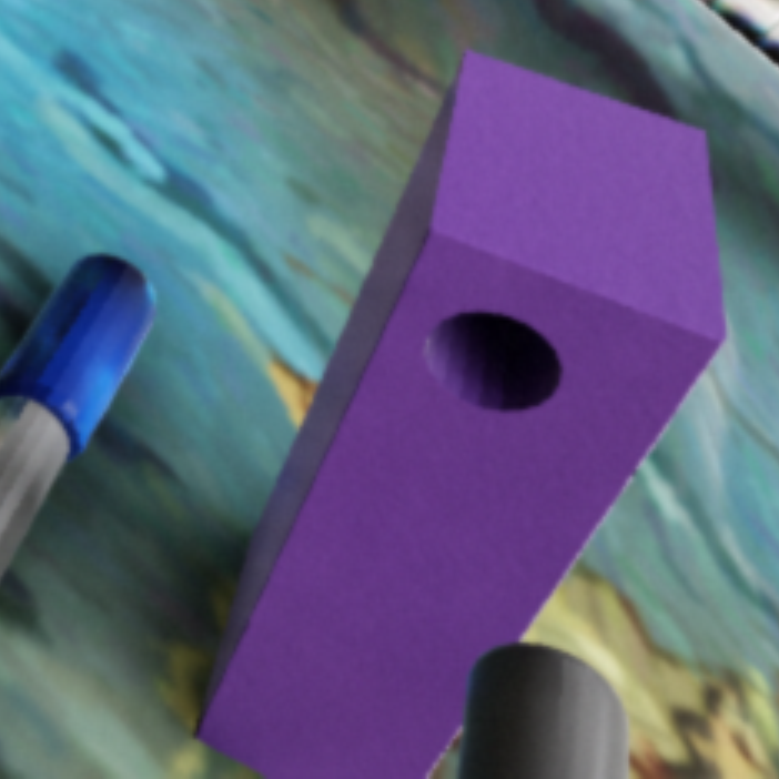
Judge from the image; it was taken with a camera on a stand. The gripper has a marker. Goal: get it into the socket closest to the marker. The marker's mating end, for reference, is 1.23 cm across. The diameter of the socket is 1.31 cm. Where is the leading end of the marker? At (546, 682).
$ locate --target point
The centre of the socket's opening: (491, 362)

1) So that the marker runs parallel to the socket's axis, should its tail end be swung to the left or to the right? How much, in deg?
0°

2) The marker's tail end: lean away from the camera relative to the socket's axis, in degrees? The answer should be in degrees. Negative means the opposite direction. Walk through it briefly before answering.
If it were straight, the marker would be seen about 53° from end-on
It's seen about 52° from end-on
Its tail end leans 53 - 52 = 1° nearer to the camera, so its leading end points further from the camera
Answer: -1

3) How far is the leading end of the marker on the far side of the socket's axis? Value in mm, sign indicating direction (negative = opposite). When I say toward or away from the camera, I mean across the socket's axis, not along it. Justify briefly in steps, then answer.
Leading end at (546, 682), socket at (491, 362)
Gap along the axis ≈ 32.5 mm
Pushed straight in, it lands at (560, 405)
Its miss has a component of 29.2 px further from the camera
Scale that way ≈ 7.31 px/mm
Offset = 29.2 / 7.31 = 4.0 mm
Answer: 4.0
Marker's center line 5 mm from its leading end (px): (544, 737)
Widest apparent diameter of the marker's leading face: 160 px
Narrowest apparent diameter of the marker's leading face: 91 px
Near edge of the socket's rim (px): (495, 312)
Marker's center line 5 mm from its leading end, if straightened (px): (543, 738)
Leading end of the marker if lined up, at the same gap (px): (460, 625)
